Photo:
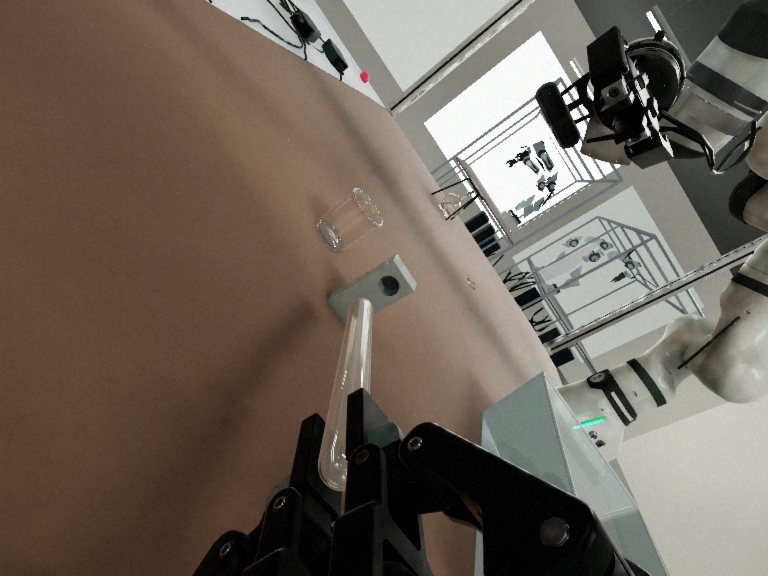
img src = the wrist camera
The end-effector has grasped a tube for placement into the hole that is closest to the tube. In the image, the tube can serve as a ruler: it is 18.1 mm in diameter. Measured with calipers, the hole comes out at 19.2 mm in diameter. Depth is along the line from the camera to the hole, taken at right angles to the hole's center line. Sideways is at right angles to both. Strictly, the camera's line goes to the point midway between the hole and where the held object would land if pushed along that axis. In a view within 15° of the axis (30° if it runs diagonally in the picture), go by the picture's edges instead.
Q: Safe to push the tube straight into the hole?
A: Not yet. Swing the tube's rear end 8.1° to the left and 9.9° further from the camera, pivoting on its leading end. Move the tube 10.9 mm to the right and 5.6 mm nearer to the camera. Then guide it straight in.
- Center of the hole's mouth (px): x=388, y=286
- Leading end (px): x=360, y=308
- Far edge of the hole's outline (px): x=383, y=294
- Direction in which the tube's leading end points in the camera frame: [-0.02, -0.28, 0.96]
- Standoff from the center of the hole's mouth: 52.6 mm
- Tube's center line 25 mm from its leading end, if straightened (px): x=352, y=322
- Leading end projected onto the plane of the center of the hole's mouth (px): x=375, y=285
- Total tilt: 12.8°
